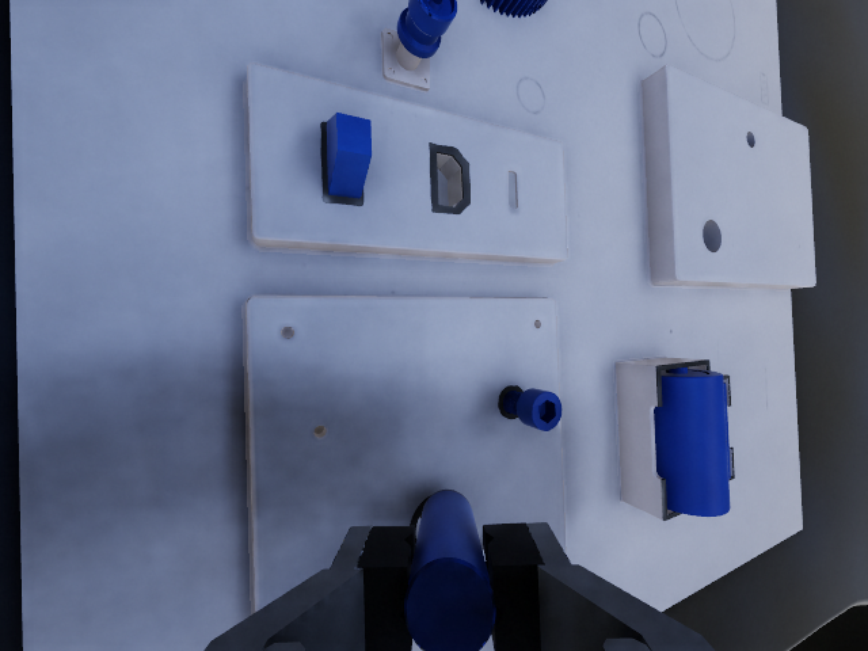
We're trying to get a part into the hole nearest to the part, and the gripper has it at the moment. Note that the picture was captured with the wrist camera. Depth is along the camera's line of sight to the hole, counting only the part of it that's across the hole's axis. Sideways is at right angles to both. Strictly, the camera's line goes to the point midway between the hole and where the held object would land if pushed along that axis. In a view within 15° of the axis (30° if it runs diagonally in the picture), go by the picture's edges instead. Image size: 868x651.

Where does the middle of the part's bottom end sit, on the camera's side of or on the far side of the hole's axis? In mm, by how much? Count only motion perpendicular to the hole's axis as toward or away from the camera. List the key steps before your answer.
Leading end at [447, 516], hole at [439, 526]
Gap along the axis ≈ 6.9 mm
Pushed straight in, it lands at [438, 506]
Its miss has a component of 13.9 px towards the camera
Scale that way ≈ 2.58 px/mm
Offset = 13.9 / 2.58 = 5.4 mm
Final answer: Camera's side, 5.4 mm

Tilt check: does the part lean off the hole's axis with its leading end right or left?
Right

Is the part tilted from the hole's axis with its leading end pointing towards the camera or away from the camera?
Away
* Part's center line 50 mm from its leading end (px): [450, 609]
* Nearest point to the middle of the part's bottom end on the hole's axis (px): [448, 537]
